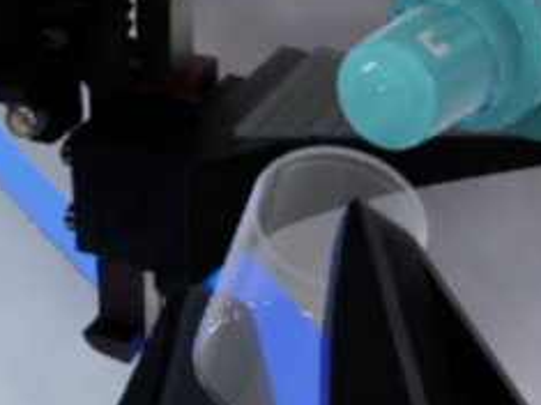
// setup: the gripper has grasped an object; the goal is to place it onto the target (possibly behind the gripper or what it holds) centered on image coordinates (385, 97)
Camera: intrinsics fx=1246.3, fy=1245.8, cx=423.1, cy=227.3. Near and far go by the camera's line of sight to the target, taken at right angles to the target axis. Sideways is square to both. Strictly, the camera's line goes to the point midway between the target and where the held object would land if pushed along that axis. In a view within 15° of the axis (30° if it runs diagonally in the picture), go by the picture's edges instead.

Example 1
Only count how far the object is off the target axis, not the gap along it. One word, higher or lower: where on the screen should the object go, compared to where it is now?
higher

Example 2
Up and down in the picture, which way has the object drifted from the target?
Down

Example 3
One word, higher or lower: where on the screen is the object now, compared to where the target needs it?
lower

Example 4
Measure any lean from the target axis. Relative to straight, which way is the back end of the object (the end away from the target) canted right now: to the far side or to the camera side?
Camera side

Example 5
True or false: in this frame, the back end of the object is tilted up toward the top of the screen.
False

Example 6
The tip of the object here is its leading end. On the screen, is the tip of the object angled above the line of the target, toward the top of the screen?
Yes
